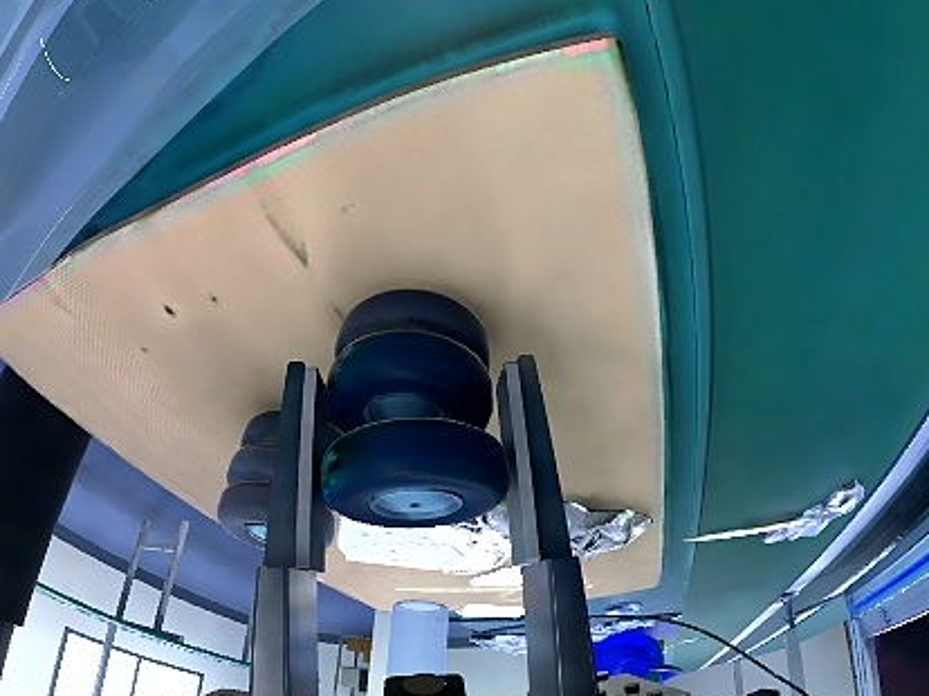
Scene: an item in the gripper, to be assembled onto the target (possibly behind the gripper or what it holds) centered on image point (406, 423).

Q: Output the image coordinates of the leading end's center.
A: (414, 452)
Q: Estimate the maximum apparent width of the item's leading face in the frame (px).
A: 169 px
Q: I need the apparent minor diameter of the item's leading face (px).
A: 70 px
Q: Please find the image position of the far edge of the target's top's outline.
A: (403, 459)
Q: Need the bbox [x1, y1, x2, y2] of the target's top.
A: [330, 376, 483, 460]
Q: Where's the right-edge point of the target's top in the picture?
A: (483, 430)
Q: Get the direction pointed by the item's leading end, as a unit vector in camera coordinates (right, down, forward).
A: [-0.05, -0.76, 0.65]
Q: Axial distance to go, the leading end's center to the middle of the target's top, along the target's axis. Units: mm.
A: 9.2 mm
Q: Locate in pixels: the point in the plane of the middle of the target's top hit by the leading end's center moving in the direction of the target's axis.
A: (416, 421)
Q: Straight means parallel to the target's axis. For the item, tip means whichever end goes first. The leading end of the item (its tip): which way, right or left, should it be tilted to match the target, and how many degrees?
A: Right, 6.6°
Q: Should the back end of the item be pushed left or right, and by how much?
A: Left, 6.6°
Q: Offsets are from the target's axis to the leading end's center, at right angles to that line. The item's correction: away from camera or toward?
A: Away from the camera.
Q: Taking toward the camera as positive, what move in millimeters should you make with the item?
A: -1.8 mm
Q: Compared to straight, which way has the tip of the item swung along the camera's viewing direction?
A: Toward the camera
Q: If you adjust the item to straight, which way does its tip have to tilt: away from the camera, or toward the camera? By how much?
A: Away from the camera, 4.2 degrees
